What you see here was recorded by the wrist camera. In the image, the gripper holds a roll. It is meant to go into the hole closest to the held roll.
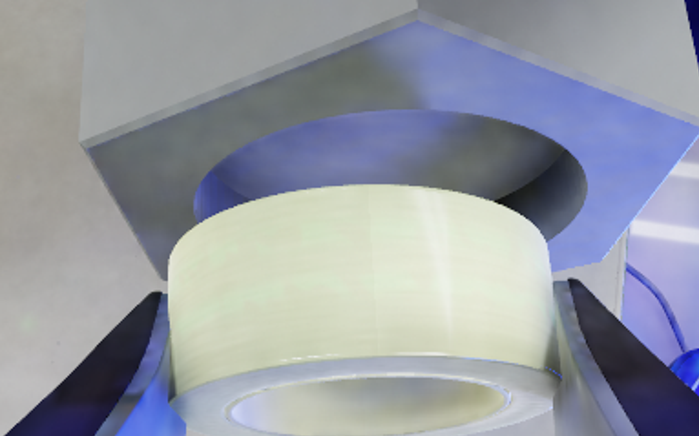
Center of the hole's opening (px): [392, 216]
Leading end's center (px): [361, 270]
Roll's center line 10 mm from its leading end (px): [365, 348]
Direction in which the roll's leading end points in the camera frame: [-0.06, -0.95, 0.32]
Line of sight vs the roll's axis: 68 deg
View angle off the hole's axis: 65 deg
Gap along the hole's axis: 9.3 mm
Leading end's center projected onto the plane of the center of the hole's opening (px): [357, 202]

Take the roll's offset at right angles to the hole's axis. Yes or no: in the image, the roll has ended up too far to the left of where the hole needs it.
Yes

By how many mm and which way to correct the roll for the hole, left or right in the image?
4.4 mm right

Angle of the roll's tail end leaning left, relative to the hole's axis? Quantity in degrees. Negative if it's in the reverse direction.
0

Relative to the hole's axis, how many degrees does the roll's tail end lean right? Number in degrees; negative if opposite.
0

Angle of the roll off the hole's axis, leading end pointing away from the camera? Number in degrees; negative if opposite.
1

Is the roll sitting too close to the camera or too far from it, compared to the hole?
Too close

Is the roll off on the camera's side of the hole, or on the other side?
the camera's side
